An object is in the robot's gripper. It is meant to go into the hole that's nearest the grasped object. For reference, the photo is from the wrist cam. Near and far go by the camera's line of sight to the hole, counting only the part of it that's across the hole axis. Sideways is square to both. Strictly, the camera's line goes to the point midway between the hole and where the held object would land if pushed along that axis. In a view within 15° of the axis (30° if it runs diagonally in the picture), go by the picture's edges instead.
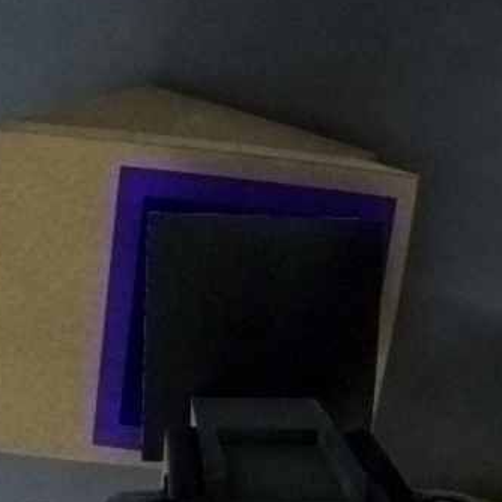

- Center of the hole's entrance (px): (243, 326)
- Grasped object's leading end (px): (261, 337)
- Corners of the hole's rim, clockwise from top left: (143, 195), (370, 221), (329, 441), (118, 426)
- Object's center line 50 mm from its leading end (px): (300, 403)
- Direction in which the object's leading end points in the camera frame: [0.03, -0.16, 0.99]
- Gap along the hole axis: 14.2 mm
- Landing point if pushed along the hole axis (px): (251, 321)
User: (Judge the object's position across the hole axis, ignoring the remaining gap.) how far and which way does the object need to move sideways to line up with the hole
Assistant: 2.6 mm left
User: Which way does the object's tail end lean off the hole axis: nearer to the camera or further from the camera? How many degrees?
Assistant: Nearer, 3.8 deg
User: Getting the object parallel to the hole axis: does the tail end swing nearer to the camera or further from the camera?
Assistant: Further
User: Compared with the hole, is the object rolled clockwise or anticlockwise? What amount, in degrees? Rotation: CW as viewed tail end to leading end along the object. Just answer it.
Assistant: Anticlockwise, 4.8 deg
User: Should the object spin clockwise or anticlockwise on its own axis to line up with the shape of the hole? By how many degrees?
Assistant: Clockwise, 4.8 deg
